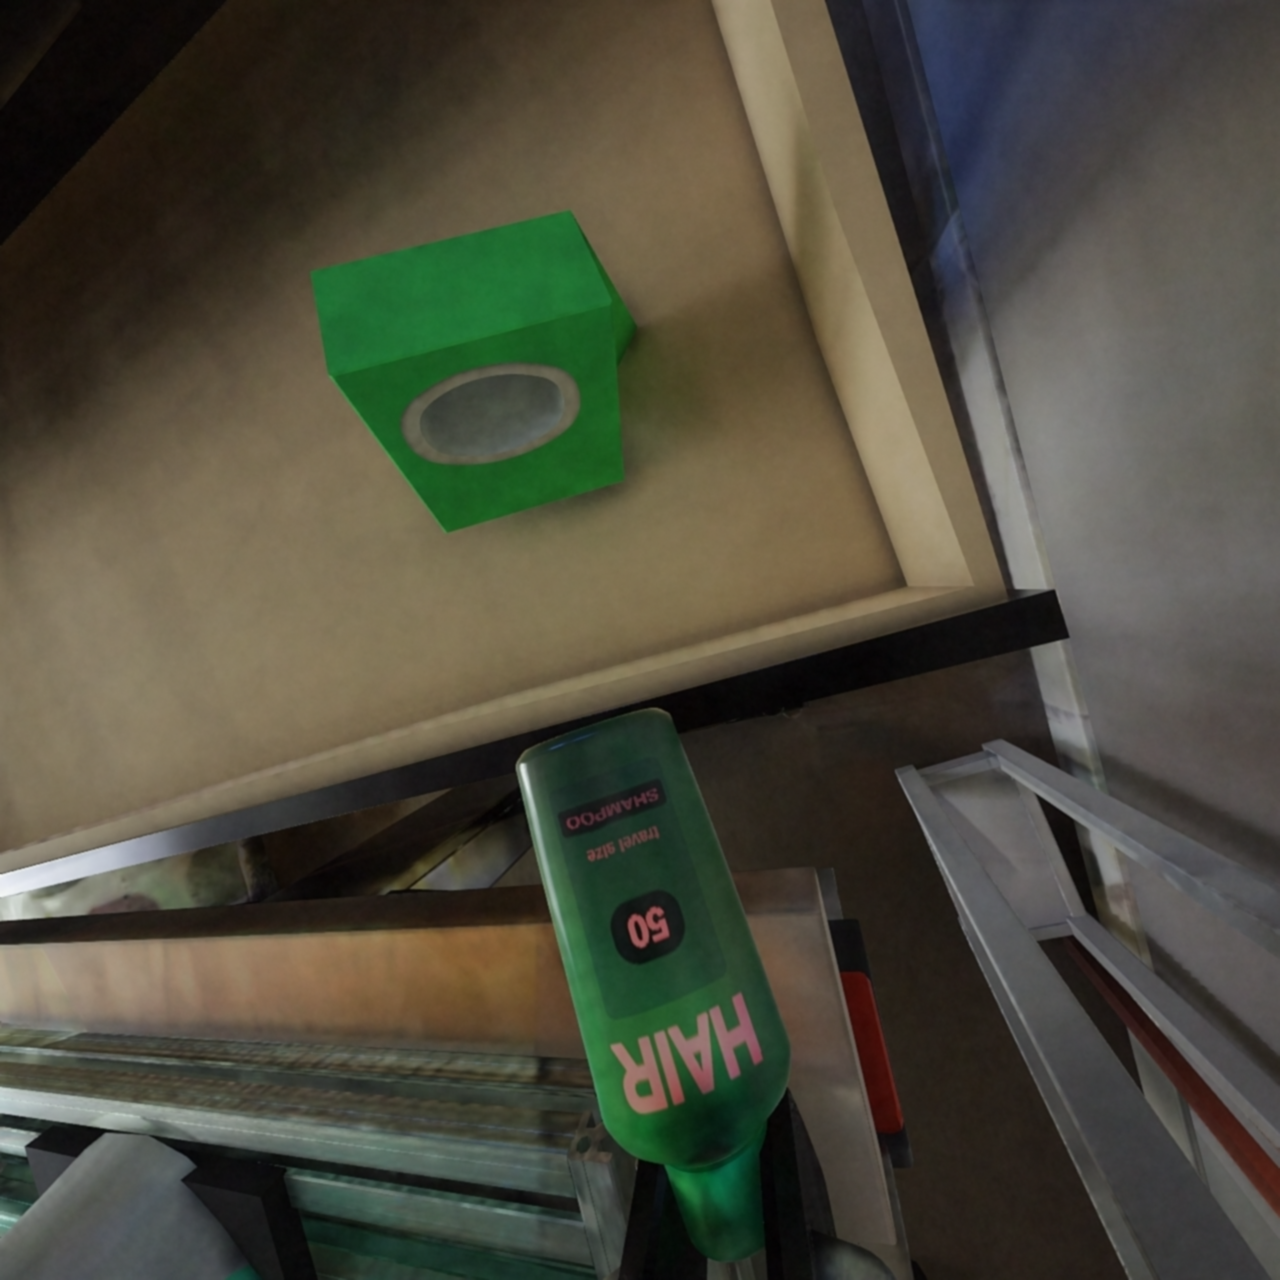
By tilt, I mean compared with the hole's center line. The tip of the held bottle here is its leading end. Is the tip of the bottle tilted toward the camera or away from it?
toward

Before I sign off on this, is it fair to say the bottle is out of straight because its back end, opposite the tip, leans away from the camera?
Yes

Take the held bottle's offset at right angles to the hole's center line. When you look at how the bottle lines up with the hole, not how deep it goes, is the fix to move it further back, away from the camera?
No

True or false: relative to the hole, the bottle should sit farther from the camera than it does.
False
